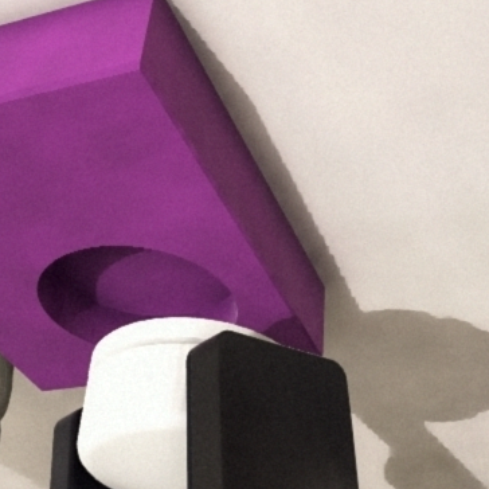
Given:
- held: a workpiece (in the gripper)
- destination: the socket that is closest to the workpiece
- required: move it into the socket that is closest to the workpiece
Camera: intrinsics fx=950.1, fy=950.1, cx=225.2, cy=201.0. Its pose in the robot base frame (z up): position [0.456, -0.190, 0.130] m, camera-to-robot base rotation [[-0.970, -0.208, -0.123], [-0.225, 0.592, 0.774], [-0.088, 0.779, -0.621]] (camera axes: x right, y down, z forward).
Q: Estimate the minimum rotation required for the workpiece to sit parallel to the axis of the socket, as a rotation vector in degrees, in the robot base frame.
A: [0, 0, 0]
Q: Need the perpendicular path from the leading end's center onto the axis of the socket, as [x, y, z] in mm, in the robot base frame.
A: [8.4, 26.2, 0.0]
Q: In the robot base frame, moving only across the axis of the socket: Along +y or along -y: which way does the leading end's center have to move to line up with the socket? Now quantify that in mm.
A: +y, 26.2 mm
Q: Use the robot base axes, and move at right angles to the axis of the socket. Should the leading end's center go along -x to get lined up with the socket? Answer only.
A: no
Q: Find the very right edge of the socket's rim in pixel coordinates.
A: [236, 319]
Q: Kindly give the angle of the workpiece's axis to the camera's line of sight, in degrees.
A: 62°
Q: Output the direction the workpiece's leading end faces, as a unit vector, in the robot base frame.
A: [0.01, 0.00, -1.00]
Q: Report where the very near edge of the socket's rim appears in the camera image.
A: [142, 247]
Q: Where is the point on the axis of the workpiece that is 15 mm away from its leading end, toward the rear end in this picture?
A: [185, 472]
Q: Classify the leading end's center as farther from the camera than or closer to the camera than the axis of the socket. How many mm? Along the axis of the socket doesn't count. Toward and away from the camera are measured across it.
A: closer, 25.2 mm
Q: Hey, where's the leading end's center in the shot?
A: [197, 372]
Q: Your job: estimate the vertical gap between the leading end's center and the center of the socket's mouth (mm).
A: 25.2 mm
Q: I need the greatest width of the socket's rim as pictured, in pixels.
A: 202 px
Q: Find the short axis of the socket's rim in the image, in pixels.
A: 106 px
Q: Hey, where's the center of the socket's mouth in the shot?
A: [137, 305]
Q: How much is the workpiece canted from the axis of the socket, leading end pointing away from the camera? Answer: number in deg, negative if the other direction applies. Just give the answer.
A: 0
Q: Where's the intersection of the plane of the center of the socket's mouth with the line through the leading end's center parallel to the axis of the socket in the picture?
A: [213, 232]
